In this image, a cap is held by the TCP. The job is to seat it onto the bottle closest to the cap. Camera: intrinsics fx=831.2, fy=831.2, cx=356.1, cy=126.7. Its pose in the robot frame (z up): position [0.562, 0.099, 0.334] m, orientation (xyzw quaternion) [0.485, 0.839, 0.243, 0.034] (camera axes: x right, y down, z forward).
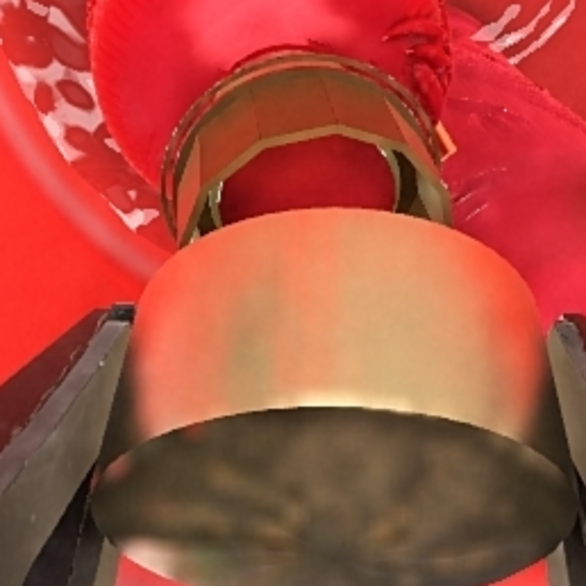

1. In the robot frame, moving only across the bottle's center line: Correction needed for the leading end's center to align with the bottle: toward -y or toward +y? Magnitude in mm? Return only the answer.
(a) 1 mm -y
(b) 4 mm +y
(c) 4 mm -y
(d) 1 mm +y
b

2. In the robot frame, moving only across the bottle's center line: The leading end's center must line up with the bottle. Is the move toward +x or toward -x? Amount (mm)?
4 mm +x
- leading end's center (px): (338, 336)

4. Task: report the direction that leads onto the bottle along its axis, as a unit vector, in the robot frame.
[0.00, 0.00, -1.00]

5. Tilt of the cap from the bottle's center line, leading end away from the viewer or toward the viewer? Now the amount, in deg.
15° toward

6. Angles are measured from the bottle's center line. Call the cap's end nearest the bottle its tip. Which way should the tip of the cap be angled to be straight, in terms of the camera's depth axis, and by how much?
Away from the camera, 15°

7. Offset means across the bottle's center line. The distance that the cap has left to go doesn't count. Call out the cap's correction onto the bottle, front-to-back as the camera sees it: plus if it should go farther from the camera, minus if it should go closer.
+6 mm

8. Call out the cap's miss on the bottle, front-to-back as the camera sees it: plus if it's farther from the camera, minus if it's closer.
-6 mm
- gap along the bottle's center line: 25 mm

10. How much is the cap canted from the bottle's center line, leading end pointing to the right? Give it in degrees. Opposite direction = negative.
13

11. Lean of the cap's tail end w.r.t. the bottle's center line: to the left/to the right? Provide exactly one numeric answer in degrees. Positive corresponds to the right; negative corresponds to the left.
-13

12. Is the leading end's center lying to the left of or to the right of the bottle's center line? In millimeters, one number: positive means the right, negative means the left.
-1
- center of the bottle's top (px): (322, 251)
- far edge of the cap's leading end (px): (372, 431)

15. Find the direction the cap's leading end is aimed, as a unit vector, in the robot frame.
[-0.33, -0.01, -0.94]

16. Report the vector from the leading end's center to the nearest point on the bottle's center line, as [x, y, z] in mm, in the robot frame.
[3.7, 4.2, 0.0]
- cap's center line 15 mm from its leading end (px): (336, 459)
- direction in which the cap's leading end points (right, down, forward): [0.00, -0.68, 0.73]
